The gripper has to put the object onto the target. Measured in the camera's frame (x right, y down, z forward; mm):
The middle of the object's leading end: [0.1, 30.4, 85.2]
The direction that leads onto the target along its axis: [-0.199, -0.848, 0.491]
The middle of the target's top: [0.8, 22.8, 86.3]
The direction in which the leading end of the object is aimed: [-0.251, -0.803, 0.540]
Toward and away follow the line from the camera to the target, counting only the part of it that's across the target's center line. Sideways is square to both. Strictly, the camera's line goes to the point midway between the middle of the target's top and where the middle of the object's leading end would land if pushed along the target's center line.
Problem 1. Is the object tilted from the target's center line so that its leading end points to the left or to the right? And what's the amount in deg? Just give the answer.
left, 3°
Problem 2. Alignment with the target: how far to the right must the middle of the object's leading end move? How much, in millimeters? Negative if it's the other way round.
2.3
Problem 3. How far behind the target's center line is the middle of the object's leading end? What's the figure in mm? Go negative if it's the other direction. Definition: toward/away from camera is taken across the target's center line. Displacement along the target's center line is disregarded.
2.7
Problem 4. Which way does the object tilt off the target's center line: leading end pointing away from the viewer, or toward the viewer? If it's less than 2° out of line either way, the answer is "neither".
away
